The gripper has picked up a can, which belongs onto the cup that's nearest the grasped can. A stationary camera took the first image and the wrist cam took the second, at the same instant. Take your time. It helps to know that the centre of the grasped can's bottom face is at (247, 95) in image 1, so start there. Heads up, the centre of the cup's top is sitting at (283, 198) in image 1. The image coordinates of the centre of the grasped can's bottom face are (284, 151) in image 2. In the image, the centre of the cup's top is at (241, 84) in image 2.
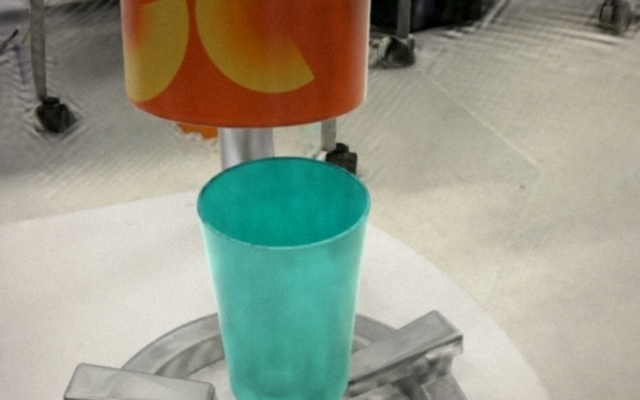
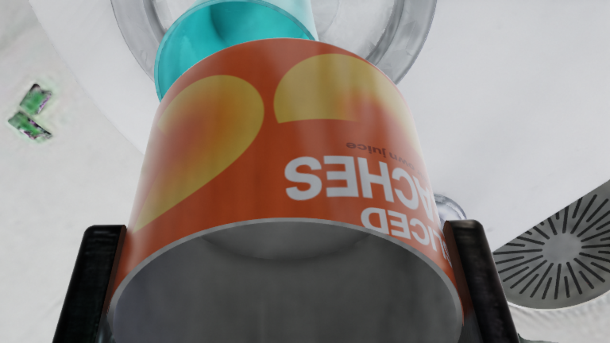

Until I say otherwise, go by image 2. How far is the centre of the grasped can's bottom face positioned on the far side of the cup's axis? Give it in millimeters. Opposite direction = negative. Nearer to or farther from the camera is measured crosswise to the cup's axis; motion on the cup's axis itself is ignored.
+4
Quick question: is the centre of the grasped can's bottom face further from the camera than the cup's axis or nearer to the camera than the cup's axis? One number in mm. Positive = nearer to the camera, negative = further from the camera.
-4
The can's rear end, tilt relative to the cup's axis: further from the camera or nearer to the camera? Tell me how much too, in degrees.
further, 9.5°
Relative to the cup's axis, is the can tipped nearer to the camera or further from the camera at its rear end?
further
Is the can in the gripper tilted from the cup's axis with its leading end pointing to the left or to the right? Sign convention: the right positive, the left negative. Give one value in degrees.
-4.7
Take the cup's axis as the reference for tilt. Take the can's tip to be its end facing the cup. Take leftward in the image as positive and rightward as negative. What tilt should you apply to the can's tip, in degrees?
-4.7°
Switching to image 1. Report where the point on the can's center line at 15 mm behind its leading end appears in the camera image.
(247, 40)
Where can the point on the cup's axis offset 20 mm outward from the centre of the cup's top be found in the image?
(282, 135)
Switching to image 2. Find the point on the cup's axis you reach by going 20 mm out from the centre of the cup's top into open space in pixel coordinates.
(232, 116)
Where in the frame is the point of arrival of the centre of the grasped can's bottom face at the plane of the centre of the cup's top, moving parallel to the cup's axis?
(288, 104)
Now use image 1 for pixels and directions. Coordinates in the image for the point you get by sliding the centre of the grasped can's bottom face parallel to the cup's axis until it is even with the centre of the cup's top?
(251, 178)
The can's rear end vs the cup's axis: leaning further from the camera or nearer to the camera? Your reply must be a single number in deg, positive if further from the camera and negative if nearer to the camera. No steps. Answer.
+10.4
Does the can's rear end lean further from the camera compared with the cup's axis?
yes
